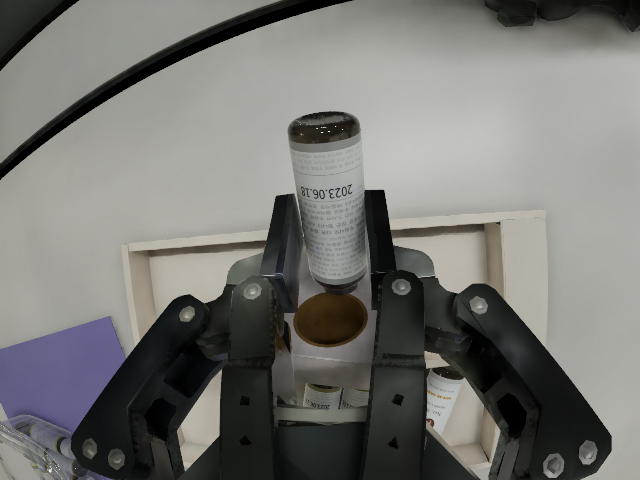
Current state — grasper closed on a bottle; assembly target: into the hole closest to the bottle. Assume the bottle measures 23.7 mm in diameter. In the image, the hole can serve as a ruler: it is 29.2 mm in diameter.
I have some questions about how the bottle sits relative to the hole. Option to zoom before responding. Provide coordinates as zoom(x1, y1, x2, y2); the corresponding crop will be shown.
zoom(180, 40, 500, 360)
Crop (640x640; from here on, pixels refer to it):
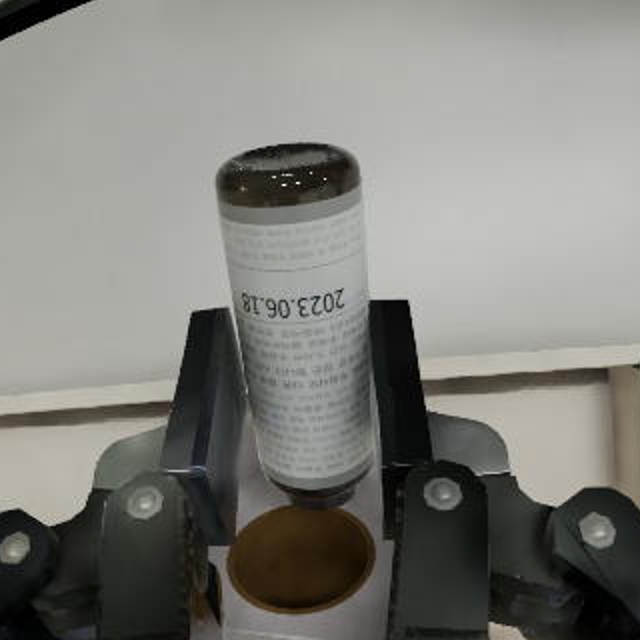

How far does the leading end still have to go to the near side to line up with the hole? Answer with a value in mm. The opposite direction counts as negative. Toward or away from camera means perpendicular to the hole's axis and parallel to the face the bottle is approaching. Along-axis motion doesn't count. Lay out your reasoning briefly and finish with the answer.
Leading end at [320, 484], hole at [300, 554]
Gap along the axis ≈ 12.1 mm
Pushed straight in, it lands at [325, 523]
Its miss has a component of 27.0 px to the far side
Scale that way ≈ 3.31 px/mm
Offset = 27.0 / 3.31 = 8.2 mm
Final answer: 8.2

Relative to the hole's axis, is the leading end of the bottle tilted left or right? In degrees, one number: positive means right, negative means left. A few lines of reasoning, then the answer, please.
Leading end at [320, 484]
50 mm back along its center line: [297, 264]
If it were straight, that would be at [291, 264]
The difference has a component of 5.4 px right
At about 5.9 px/mm, that's 5.4 / 5.9 = 0.9 mm
Its back end leans asin(0.9 / 50) = 1° that way, so its leading end points left
Final answer: -1

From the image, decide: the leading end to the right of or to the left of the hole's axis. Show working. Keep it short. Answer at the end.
Leading end at [320, 484], hole at [300, 554]
Gap along the axis ≈ 12.1 mm
Pushed straight in, it lands at [325, 523]
Its miss has a component of 29.4 px right
Scale that way ≈ 4.58 px/mm
Offset = 29.4 / 4.58 = 6.4 mm
Final answer: Right

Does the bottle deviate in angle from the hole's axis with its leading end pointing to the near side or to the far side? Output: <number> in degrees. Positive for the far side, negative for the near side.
0

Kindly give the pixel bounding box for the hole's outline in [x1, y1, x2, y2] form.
[233, 507, 368, 609]

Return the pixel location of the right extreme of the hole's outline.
[367, 544]

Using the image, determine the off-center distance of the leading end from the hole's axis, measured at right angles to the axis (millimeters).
10.4
